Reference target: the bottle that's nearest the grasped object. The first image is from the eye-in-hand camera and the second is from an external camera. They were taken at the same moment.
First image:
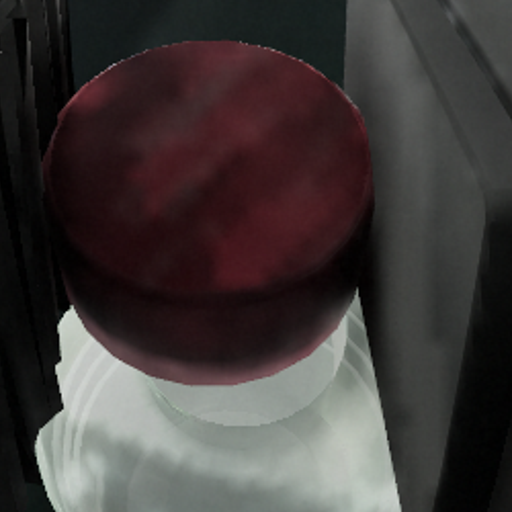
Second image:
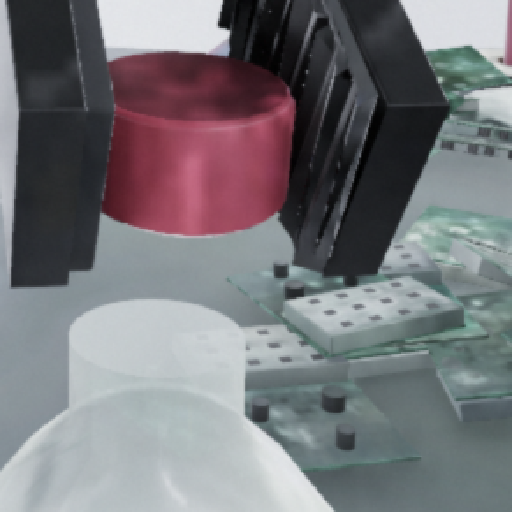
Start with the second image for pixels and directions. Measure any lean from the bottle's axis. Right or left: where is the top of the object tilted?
right

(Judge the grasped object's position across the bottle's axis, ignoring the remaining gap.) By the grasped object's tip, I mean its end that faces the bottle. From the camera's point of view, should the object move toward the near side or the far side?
Toward the near side.

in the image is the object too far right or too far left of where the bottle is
too far right

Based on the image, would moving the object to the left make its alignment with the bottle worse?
No

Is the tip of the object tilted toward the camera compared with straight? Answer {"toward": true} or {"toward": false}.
{"toward": false}

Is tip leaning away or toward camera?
away

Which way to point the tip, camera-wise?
Toward the camera.
